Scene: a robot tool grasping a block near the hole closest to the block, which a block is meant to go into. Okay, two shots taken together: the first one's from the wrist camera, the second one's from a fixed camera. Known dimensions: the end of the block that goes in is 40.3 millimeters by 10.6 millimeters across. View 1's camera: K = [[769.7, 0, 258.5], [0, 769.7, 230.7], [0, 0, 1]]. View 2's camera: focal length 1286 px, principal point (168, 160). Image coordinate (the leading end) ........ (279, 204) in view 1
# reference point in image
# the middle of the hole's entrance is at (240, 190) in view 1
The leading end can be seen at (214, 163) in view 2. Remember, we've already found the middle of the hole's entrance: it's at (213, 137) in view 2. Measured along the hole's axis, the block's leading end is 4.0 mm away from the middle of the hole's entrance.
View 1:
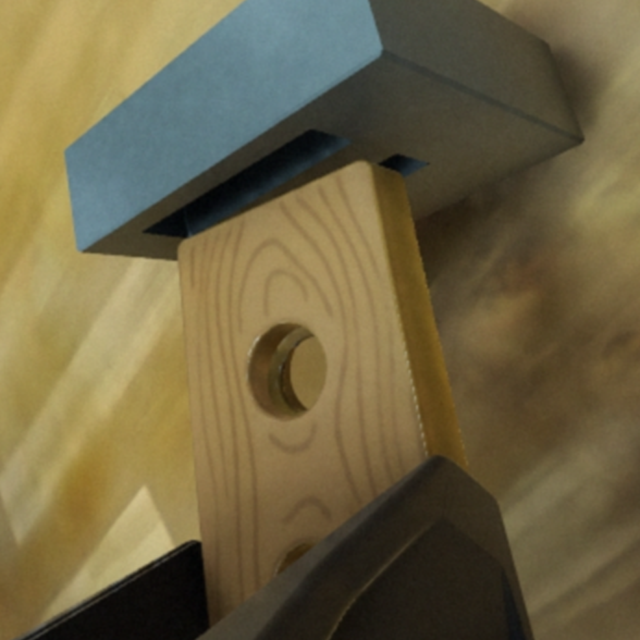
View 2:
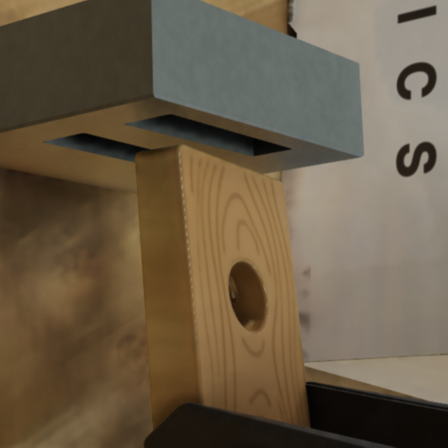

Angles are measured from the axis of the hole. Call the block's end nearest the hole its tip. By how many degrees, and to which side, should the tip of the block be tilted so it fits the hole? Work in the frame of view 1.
3.9° to the left
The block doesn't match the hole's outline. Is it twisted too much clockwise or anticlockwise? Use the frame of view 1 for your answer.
clockwise
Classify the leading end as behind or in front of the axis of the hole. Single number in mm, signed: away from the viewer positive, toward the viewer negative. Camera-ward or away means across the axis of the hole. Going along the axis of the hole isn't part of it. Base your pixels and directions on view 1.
-0.4
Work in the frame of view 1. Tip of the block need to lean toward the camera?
Yes
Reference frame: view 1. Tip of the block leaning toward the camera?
No
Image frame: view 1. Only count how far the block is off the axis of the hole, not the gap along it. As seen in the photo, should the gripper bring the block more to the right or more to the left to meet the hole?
It should bring it more to the left.
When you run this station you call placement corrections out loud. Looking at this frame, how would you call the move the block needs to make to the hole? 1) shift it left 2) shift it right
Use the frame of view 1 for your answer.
1
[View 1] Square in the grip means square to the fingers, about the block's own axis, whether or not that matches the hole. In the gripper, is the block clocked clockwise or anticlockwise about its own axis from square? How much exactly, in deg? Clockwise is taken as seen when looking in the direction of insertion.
Clockwise, 0.1°
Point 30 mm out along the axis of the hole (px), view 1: (278, 369)
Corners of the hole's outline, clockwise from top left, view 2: (123, 124), (170, 113), (295, 148), (250, 156)
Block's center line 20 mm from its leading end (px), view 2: (222, 261)
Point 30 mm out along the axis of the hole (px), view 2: (218, 289)
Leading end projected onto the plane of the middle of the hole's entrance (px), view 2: (213, 143)
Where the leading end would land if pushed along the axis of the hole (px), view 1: (274, 182)
